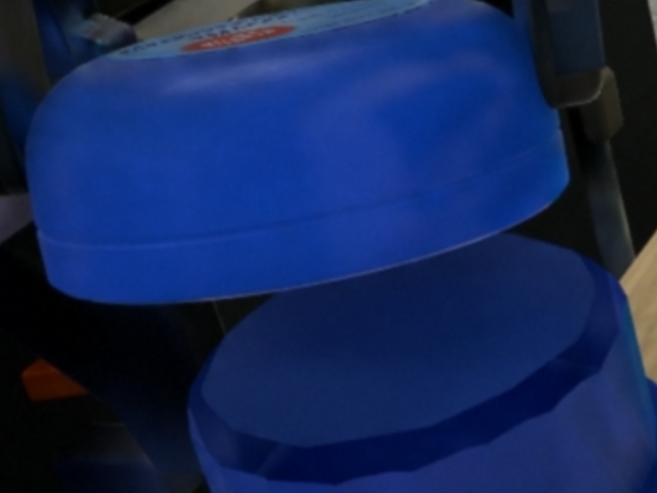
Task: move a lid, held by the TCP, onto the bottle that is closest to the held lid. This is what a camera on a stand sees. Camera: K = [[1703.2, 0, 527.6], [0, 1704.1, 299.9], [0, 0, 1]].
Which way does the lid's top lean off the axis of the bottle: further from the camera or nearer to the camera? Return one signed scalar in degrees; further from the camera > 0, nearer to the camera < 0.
12
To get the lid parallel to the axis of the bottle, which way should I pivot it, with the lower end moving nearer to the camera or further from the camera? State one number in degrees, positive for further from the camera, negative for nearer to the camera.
12
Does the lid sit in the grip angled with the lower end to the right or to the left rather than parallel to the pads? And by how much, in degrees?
1° right
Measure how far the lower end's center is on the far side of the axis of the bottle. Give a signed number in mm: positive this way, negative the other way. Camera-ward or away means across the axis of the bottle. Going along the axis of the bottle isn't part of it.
3
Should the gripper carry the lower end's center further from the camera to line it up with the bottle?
No
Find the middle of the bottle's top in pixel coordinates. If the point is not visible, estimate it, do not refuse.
(397, 328)
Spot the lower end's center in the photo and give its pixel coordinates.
(312, 229)
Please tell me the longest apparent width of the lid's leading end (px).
529
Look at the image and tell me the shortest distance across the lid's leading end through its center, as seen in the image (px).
98
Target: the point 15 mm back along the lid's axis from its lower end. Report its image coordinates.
(282, 86)
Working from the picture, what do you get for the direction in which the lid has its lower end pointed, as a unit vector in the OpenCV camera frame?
[0.17, 0.95, 0.24]
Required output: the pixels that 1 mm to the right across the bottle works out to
9.5
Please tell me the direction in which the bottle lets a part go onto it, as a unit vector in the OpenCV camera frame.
[0.23, 0.86, 0.45]
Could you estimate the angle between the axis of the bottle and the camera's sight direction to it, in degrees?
64
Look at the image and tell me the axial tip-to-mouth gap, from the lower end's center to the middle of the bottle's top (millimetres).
12
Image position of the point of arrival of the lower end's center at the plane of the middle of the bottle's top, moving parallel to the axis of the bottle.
(345, 329)
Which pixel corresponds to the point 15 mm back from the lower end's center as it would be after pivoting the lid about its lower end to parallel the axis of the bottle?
(269, 96)
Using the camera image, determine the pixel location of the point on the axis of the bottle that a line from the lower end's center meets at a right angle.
(366, 226)
